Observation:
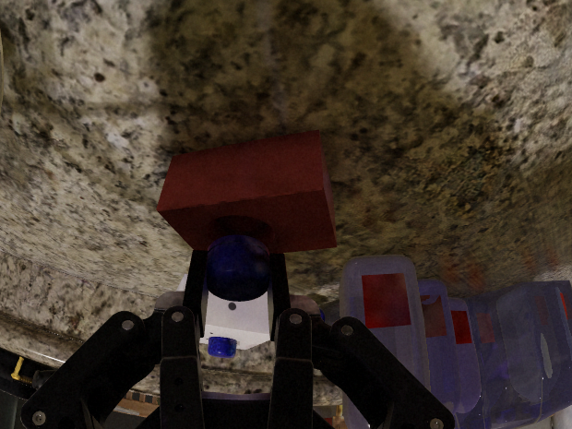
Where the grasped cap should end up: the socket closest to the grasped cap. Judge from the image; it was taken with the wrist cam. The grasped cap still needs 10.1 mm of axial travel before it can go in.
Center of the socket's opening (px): [240, 234]
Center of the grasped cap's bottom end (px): [238, 255]
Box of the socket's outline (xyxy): [206, 215, 274, 250]
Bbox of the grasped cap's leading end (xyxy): [207, 234, 269, 273]
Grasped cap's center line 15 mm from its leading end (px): [237, 280]
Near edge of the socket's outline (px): [242, 215]
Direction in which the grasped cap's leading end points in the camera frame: [-0.06, -0.65, 0.76]
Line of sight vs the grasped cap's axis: 52°
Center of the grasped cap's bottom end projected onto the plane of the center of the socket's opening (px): [240, 237]
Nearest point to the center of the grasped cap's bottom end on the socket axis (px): [238, 252]
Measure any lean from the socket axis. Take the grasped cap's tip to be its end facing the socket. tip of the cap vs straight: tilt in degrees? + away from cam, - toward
+12°
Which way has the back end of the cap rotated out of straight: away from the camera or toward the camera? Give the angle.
Toward the camera, 12°
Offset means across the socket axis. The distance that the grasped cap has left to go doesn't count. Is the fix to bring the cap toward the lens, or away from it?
Toward the lens, 4 mm.
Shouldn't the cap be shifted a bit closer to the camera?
Yes
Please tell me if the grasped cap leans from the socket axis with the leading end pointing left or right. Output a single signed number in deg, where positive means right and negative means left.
-3
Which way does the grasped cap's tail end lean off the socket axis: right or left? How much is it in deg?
Right, 3°
